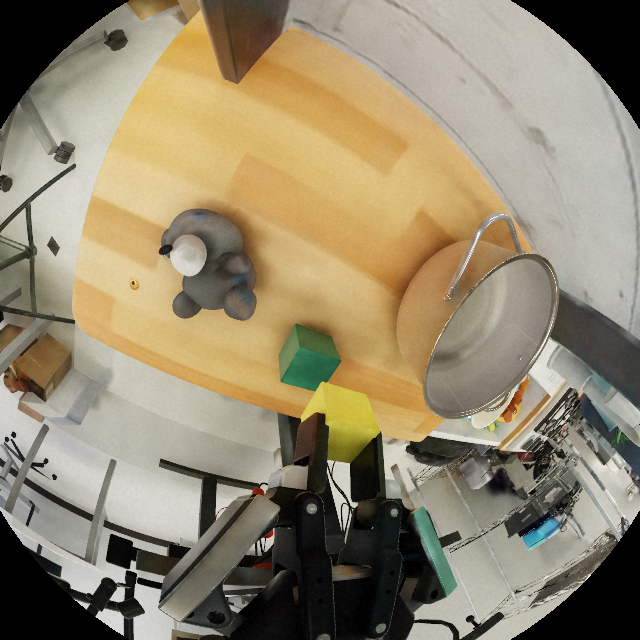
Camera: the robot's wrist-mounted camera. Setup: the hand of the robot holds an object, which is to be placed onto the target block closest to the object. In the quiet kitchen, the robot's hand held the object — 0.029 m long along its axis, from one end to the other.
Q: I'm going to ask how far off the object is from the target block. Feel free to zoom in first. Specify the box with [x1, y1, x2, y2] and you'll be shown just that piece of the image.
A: [220, 320, 390, 490]
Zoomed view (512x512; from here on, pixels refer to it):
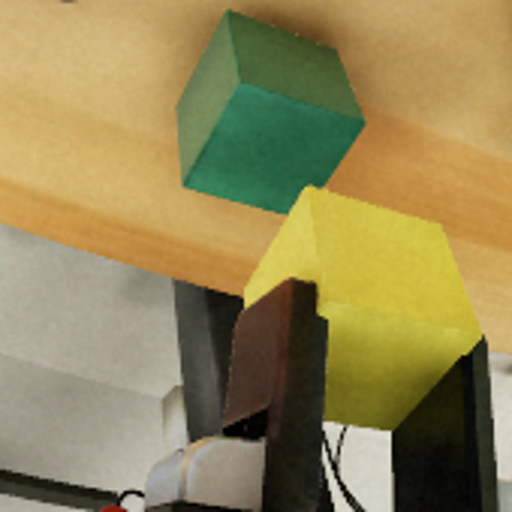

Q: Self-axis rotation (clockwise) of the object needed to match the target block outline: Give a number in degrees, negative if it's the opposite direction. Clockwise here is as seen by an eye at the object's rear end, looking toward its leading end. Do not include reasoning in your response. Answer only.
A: 2

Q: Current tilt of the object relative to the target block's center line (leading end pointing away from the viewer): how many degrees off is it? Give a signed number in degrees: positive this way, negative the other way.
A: 6

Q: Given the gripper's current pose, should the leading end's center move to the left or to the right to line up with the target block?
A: Left

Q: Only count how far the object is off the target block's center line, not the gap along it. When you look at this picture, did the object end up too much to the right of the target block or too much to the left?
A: right

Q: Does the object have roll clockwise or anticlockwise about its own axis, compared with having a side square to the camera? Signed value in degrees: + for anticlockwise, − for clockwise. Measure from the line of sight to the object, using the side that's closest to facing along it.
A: -36

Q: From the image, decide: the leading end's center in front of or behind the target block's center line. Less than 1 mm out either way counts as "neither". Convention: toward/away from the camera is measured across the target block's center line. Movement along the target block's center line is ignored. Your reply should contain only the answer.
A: Behind

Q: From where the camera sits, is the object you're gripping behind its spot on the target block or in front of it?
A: Behind

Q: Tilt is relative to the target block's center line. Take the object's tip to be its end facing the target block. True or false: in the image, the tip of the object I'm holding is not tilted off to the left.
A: True

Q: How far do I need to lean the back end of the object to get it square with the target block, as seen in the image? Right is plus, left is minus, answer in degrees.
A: 3°
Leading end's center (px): (341, 259)
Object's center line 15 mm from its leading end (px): (353, 314)
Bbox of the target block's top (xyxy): [179, 80, 369, 221]
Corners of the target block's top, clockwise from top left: (240, 80), (369, 123), (302, 221), (179, 188)
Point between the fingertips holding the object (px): (360, 322)
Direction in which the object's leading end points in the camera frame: [-0.10, -0.40, 0.91]

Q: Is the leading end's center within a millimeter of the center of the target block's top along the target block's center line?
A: No
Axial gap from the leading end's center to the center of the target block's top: 22.9 mm
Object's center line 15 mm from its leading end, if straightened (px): (359, 319)
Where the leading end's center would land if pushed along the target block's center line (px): (318, 180)
